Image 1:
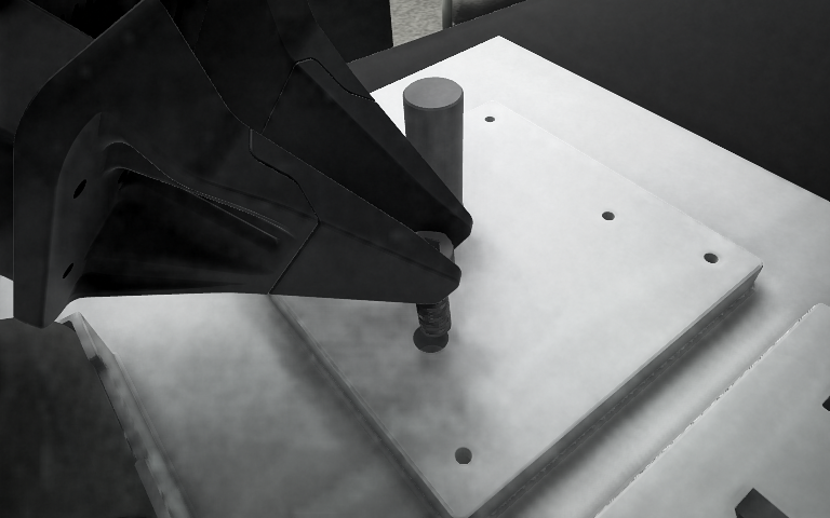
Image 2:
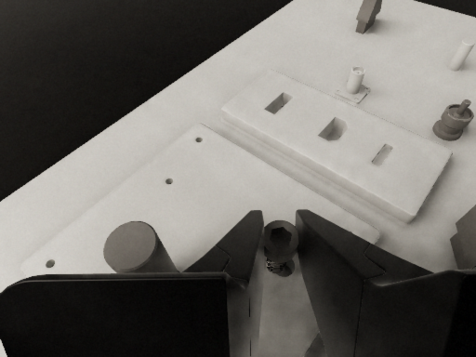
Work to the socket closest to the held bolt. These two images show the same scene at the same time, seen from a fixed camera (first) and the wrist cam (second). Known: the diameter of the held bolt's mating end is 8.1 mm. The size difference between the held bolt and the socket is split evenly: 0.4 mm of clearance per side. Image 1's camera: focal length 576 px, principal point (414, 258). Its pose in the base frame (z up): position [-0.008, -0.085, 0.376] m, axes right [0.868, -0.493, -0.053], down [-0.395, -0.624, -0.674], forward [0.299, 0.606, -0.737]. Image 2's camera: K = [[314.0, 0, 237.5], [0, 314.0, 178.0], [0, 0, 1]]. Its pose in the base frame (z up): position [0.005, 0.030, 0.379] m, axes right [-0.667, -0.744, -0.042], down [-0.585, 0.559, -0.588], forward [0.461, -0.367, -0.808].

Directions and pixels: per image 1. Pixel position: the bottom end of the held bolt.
(435, 325)
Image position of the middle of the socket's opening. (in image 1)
(430, 337)
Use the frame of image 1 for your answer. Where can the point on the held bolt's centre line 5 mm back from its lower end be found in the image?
(434, 313)
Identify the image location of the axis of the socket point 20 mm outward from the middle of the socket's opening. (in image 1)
(428, 287)
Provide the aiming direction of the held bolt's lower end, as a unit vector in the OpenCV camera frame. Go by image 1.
[0.11, 0.68, 0.73]
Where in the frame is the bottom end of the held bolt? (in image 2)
(275, 263)
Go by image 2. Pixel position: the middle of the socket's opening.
(283, 265)
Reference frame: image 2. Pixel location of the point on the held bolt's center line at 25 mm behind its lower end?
(279, 240)
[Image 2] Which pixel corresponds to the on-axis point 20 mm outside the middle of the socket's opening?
(287, 245)
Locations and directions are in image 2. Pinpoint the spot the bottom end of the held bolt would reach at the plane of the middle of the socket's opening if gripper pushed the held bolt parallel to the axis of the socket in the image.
(275, 264)
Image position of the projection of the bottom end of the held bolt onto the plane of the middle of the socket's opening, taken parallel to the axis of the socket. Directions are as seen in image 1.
(435, 327)
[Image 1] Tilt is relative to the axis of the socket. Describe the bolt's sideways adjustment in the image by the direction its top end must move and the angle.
Right, 3°
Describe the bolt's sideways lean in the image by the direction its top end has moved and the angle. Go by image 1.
Left, 3°
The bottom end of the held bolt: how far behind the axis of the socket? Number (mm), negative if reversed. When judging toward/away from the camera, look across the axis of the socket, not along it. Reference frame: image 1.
3
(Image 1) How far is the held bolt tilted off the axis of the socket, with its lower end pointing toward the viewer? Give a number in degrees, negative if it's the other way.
1
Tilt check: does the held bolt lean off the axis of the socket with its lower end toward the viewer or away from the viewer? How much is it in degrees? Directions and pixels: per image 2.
Away, 3 degrees
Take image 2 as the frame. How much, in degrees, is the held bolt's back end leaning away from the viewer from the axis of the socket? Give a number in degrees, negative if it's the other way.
-3
